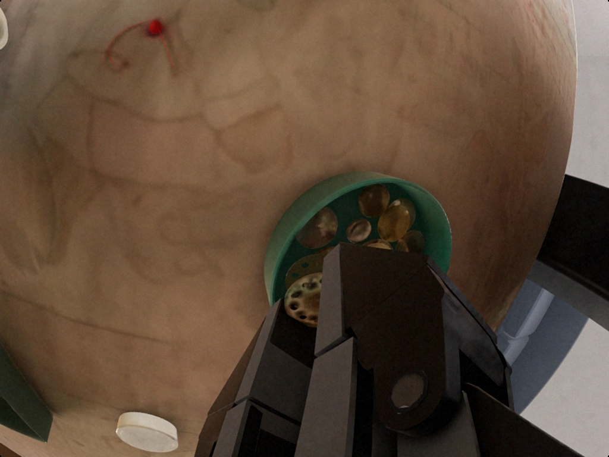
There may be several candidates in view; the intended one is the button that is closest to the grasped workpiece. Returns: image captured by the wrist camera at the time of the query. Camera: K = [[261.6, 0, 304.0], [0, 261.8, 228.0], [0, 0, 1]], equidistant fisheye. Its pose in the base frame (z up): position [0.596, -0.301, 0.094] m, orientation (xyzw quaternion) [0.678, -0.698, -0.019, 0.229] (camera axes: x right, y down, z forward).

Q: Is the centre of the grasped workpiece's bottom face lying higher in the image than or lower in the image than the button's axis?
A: Lower
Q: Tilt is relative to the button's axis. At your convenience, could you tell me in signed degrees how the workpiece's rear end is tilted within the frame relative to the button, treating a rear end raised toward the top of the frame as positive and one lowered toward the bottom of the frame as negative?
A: -5°
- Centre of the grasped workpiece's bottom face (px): (317, 280)
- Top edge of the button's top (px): (317, 205)
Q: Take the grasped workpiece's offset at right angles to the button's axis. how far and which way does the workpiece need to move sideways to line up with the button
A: 7 mm right
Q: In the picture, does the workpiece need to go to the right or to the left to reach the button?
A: It needs to go to the right.
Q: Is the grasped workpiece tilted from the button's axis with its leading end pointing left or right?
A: Right
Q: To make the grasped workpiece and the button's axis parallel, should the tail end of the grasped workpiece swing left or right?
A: Right
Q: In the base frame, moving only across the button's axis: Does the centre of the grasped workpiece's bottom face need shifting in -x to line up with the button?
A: No
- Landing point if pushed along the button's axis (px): (298, 252)
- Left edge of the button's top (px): (294, 230)
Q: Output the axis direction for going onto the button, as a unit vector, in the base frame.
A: [0.00, 0.00, -1.00]
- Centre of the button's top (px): (317, 228)
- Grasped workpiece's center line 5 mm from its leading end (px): (318, 290)
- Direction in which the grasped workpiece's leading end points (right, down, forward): [-0.03, -0.44, 0.90]
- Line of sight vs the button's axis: 28°
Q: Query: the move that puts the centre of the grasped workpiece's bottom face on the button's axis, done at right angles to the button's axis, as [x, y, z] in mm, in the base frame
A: [9.3, -7.2, 0.0]
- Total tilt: 16°
